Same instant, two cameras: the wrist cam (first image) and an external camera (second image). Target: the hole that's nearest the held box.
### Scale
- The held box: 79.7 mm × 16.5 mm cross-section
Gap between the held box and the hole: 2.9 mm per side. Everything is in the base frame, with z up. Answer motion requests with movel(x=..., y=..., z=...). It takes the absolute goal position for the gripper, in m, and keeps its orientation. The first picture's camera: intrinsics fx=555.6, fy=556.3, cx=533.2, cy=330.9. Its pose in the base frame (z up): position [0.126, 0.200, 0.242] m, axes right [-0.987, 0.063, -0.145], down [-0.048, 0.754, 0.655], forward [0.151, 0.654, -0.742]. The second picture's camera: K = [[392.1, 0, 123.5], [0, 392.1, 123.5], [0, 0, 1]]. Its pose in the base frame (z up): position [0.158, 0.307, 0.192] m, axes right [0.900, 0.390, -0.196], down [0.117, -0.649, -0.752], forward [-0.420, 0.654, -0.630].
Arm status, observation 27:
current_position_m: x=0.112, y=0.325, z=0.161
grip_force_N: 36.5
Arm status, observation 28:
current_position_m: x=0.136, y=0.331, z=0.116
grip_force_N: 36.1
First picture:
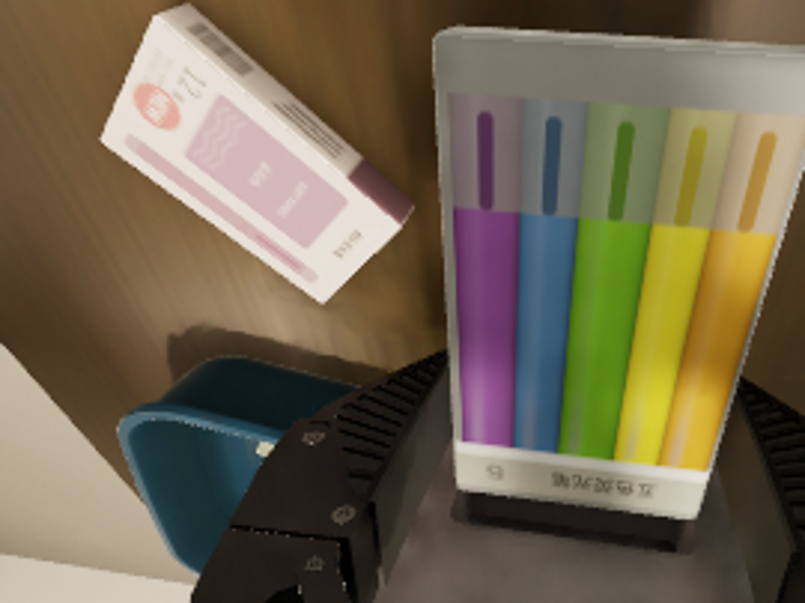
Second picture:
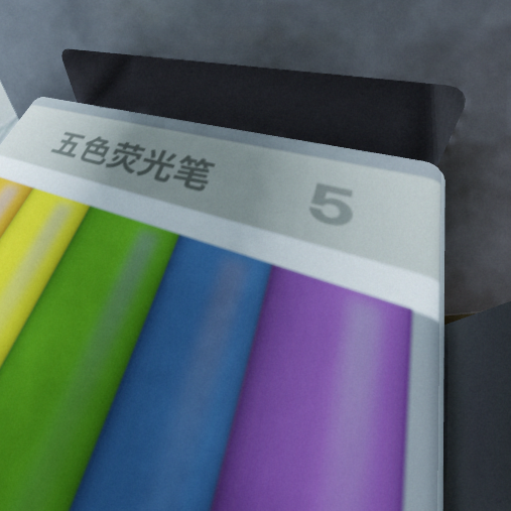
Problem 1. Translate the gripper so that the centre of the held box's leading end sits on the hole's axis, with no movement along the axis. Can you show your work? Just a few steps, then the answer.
Now at x=0.136, y=0.331, z=0.116
Move by x=0.000, y=0.000, z=-0.001
x: 0.136 + 0.000 = 0.136
y: 0.331 + 0.000 = 0.331
z: 0.116 - 0.001 = 0.115
Answer: movel(x=0.136, y=0.331, z=0.115)
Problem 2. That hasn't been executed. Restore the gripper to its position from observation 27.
movel(x=0.112, y=0.325, z=0.161)
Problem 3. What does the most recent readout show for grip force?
36.1 N
